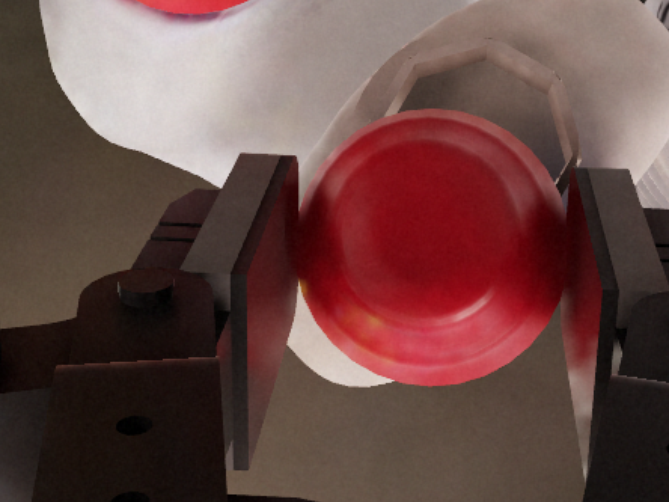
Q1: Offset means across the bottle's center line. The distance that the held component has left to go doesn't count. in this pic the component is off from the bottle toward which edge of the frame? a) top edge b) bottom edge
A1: b

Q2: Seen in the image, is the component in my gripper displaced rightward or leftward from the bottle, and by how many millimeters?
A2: Leftward, 5.4 mm
